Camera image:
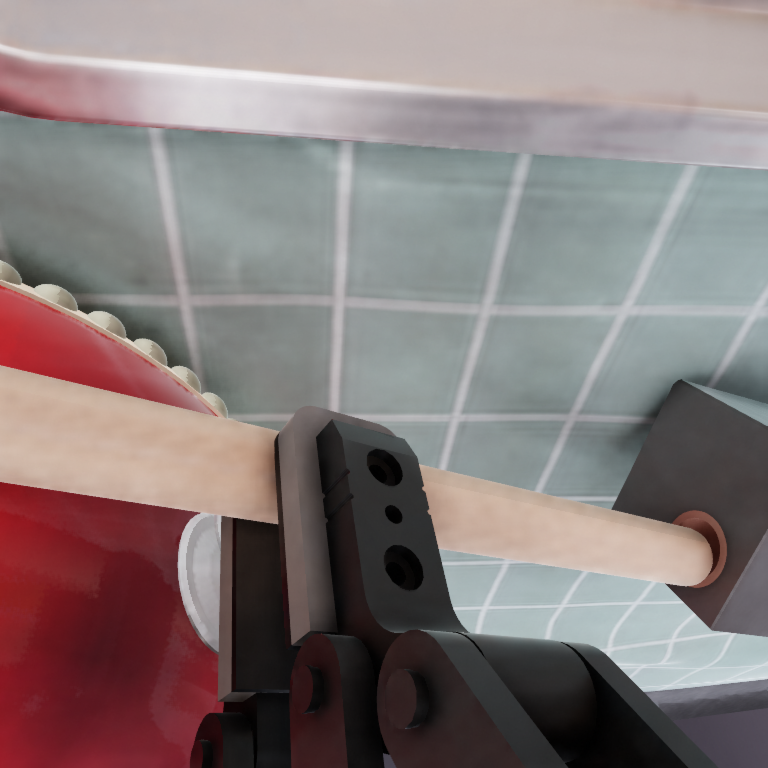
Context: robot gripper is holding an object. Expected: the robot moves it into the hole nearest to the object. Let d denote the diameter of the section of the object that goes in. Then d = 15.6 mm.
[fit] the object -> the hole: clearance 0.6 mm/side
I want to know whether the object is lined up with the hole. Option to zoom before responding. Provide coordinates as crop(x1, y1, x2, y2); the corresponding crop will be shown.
crop(498, 400, 768, 670)
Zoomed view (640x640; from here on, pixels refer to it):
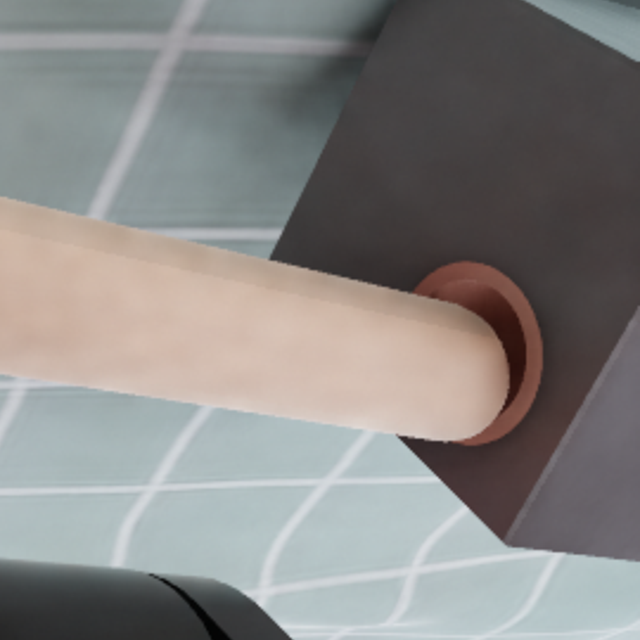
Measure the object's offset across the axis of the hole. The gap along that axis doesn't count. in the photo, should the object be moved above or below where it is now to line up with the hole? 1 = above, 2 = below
1
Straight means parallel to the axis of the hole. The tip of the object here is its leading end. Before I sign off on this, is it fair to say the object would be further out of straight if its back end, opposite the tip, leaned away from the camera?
No
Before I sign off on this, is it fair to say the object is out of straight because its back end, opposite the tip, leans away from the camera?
No
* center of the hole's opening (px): (465, 351)
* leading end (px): (455, 373)
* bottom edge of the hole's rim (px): (459, 425)
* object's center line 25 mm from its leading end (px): (323, 347)
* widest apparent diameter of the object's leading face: 129 px
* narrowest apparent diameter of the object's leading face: 116 px
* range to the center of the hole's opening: 20.3 cm
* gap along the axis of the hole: 2 mm
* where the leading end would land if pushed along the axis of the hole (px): (468, 375)
